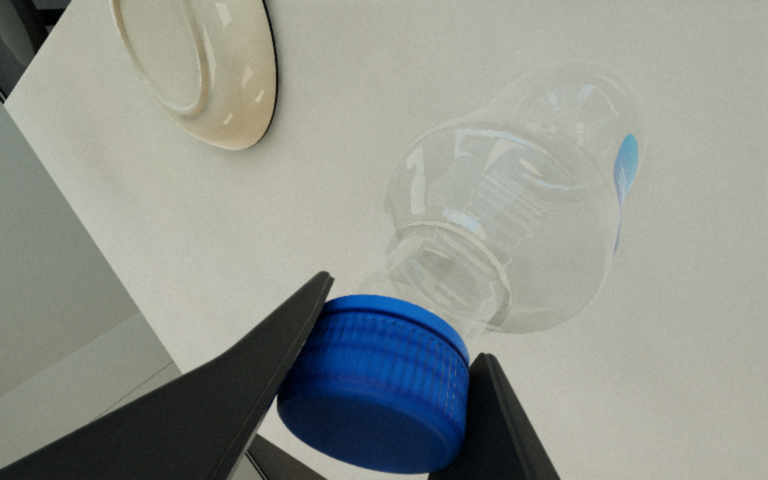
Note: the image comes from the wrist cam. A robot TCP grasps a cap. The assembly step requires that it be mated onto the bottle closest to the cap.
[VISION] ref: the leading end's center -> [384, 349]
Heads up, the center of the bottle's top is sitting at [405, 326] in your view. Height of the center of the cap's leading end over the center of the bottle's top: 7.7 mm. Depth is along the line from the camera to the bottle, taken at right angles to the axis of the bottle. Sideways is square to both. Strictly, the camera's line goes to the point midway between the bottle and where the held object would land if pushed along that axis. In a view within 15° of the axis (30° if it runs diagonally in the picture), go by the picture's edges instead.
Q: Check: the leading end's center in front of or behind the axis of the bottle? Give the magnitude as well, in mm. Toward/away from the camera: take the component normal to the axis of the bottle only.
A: 0.4 mm in front

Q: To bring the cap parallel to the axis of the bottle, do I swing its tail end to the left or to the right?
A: left

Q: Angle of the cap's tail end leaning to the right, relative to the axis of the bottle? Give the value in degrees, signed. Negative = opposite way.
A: 23
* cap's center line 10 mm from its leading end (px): [373, 399]
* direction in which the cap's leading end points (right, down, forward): [0.21, -0.64, 0.74]
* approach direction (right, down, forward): [0.57, -0.48, 0.67]
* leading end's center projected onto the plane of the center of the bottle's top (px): [405, 324]
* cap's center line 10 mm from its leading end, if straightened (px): [352, 388]
